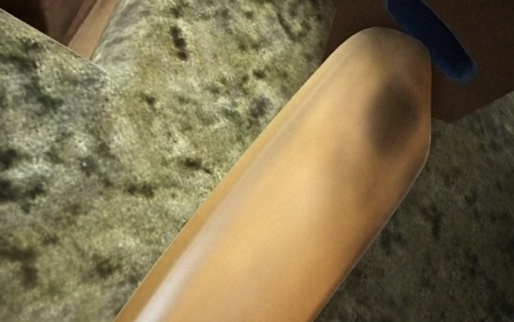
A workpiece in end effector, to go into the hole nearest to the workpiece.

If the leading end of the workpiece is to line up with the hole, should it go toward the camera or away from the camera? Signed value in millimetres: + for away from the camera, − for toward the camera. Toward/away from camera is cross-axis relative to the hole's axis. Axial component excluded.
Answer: -1.7
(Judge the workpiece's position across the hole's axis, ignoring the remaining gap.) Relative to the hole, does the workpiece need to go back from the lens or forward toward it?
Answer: Forward toward the lens, 1.7 mm.
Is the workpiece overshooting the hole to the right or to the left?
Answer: left
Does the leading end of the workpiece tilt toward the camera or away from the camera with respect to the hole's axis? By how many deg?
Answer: 1 deg away
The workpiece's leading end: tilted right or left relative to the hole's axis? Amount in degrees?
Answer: 3 deg right
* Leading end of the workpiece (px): (411, 52)
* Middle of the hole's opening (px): (430, 35)
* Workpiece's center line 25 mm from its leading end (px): (377, 98)
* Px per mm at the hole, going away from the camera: 3.1
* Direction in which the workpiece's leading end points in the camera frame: [0.52, -0.58, 0.63]
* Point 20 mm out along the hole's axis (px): (409, 71)
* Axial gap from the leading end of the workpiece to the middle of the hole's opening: 9.3 mm
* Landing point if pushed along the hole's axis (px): (421, 36)
